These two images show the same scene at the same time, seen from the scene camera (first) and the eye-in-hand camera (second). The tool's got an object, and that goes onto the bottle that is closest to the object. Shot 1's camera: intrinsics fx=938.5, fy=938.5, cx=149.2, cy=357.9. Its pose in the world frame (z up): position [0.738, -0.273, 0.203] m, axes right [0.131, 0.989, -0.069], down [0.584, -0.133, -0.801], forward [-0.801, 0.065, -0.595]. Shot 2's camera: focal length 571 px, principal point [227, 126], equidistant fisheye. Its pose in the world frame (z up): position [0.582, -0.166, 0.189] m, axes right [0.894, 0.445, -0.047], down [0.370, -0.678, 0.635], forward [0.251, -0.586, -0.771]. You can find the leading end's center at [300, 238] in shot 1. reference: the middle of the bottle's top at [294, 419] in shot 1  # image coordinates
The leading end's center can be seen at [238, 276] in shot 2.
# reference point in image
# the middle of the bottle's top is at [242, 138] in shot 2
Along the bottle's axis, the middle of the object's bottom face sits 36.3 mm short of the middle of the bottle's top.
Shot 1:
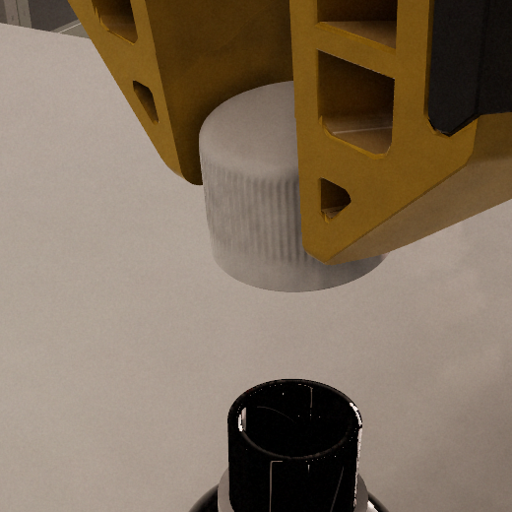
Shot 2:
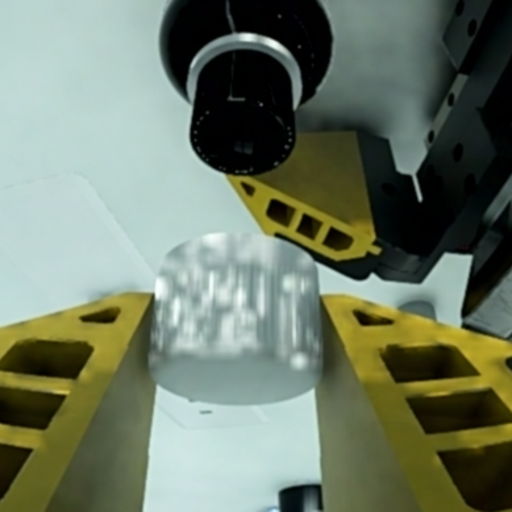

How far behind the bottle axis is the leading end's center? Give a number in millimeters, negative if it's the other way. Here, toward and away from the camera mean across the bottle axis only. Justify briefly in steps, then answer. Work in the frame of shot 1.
Shot 1: leading end at [300, 238], bottle at [294, 419]
Shot 2: leading end at [238, 276], bottle at [242, 138]
Let g be the gap along the axis, d the offset away from shot 1's camera, and s the offset to the right in shot 1
s ≈ 0.2 mm
In shot 1 it looks 27.3 mm out along the axis: 0.76 g + 0.65 d = 27.3
In shot 2 it looks 23.8 mm out along the axis: 0.65 g - 0.5 d - 0.57 s = 23.8
Solving: g = 36.4 mm, d = -0.5 mm
Answer: -0.5
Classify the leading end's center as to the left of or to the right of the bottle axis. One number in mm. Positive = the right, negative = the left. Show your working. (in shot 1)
Leading end at [300, 238], bottle at [294, 419]
Gap along the axis ≈ 36.3 mm
Pushed straight on, it lands at [295, 421]
Its miss has a component of 0.9 px to the right
Scale that way ≈ 5.82 px/mm
Offset = 0.9 / 5.82 = 0.2 mm
Answer: 0.2
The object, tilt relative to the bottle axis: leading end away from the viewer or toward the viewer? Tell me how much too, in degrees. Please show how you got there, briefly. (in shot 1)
If it were straight, the object would be seen about 60° from end-on
It's seen about 56° from end-on
Its rear end leans 60 - 56 = 4° toward the viewer, so its leading end points away from the viewer
Answer: away, 4°
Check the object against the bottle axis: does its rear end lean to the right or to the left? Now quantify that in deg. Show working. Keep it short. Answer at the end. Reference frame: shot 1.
Leading end at [300, 238]
10 mm back along its center line: [298, 180]
If it were straight, that would be at [302, 177]
The difference has a component of 4.5 px to the left
At about 7.02 px/mm, that's 4.5 / 7.02 = 0.6 mm
Its rear end leans asin(0.6 / 10) = 3° that way, so its leading end points to the right
Answer: left, 3°
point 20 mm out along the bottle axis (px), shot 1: [297, 325]
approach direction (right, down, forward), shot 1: [0.07, 0.80, 0.60]
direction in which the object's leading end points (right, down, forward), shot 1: [0.14, 0.76, 0.64]
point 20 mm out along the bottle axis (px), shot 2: [239, 206]
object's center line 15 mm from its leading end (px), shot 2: [235, 357]
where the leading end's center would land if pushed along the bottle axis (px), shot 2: [244, 138]
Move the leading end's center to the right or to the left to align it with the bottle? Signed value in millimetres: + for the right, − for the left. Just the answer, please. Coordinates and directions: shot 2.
-0.4
